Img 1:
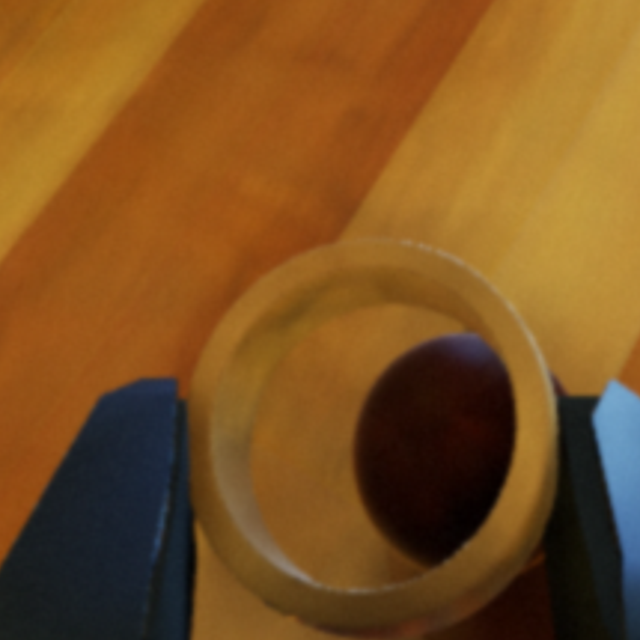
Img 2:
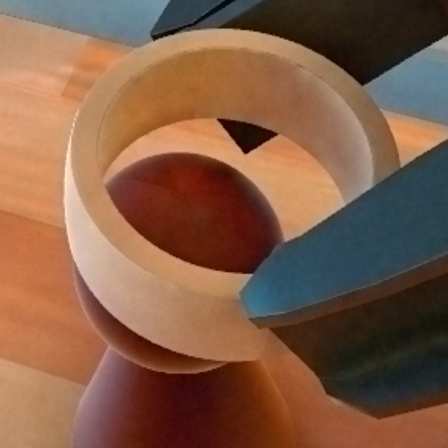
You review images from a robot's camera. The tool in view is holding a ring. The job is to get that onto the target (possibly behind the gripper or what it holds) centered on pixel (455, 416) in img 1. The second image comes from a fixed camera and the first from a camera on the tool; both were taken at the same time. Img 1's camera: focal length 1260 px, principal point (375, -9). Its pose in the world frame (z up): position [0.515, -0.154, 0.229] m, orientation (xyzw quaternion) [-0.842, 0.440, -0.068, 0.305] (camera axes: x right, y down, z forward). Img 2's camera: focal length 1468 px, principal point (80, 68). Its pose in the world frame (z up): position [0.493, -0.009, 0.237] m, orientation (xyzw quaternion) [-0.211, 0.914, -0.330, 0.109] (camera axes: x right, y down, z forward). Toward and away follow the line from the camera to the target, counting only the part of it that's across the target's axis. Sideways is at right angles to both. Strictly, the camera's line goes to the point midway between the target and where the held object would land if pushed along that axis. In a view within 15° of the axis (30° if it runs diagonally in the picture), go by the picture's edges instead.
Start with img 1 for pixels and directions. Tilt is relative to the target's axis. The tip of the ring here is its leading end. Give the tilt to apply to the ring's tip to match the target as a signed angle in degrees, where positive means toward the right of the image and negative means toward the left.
-4.4°
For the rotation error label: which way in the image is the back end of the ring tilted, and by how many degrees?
Left, 4.4°
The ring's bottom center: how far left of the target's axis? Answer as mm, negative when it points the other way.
+8.9
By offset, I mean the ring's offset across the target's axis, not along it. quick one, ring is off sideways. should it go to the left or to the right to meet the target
to the right
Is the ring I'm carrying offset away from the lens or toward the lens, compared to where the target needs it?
It's offset toward the lens.
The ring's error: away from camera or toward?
Toward the camera.
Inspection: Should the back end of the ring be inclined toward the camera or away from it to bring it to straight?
The back end should be inclined 3.7° away from the camera.
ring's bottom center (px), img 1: (387, 445)
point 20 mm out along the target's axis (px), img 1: (437, 361)
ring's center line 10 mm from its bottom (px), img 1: (370, 428)
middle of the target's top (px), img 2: (178, 195)
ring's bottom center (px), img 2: (221, 221)
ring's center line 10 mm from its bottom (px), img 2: (230, 178)
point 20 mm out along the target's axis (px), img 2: (176, 102)
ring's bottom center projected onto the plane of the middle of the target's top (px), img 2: (221, 237)
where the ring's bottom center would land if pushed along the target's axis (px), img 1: (391, 454)
